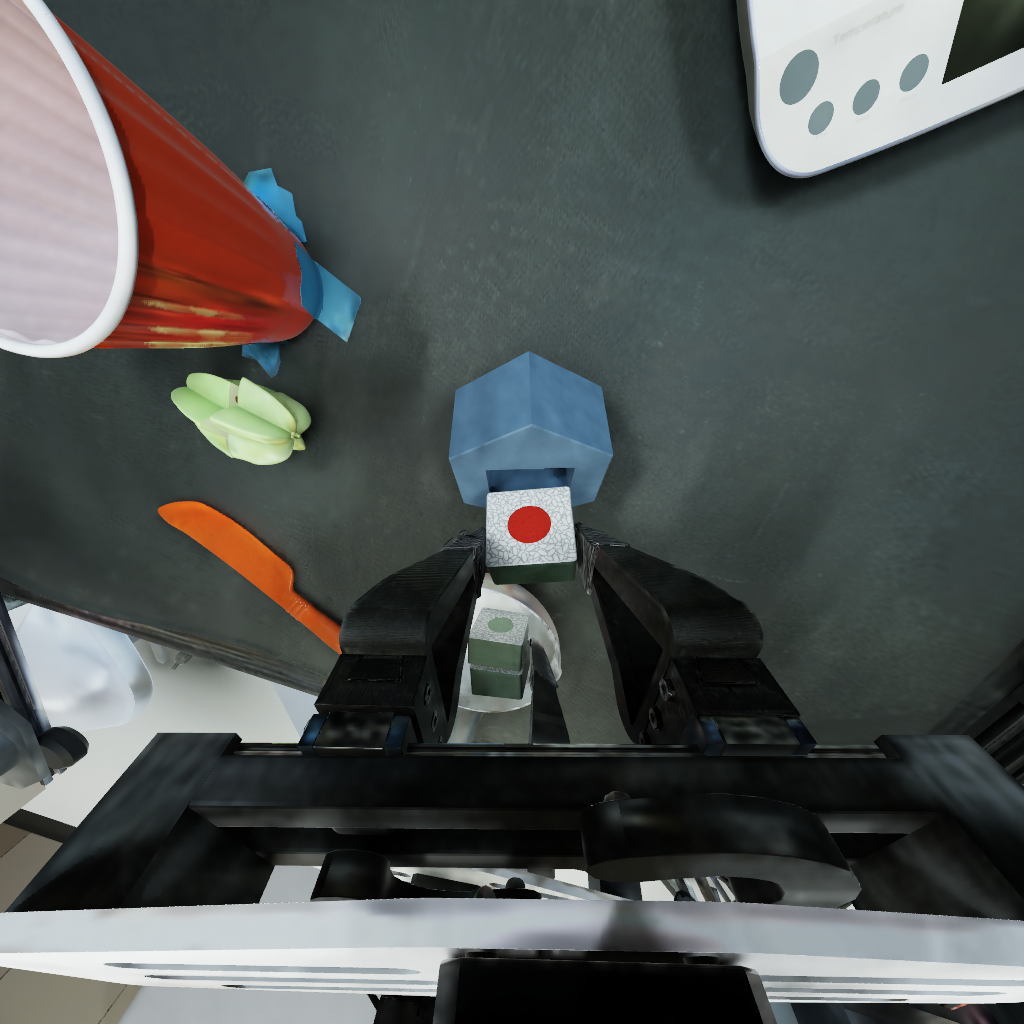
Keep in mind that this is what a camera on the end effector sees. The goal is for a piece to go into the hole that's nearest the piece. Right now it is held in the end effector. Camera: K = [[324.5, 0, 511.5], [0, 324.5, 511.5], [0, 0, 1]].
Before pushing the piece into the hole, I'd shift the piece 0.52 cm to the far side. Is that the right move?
No. That move goes the wrong way. Swing the piece's back end 7 degrees to the far side, pivoting on its leading end. Turn it 5 degrees clockwise, as seen from its back end. Shift the piece 0.52 cm to the near side. Then guide it straight in.

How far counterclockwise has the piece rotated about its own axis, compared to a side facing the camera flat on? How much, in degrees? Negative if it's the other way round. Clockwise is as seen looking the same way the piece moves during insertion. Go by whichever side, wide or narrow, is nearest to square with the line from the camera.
3

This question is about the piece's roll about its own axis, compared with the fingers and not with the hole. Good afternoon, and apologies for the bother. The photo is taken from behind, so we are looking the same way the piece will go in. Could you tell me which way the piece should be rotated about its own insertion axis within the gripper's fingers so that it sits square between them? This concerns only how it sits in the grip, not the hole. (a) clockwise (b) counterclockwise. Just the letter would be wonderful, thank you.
a

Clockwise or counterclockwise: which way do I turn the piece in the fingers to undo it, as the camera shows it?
clockwise
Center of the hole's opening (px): (529, 482)
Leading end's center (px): (529, 502)
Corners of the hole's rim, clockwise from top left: (485, 469), (575, 467), (568, 494), (490, 495)
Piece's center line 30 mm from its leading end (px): (531, 559)
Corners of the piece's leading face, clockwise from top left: (486, 491), (569, 485), (568, 512), (494, 517)
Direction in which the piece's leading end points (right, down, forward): [0.01, -0.83, 0.56]
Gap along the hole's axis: 0.80 cm
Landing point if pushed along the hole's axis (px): (529, 488)
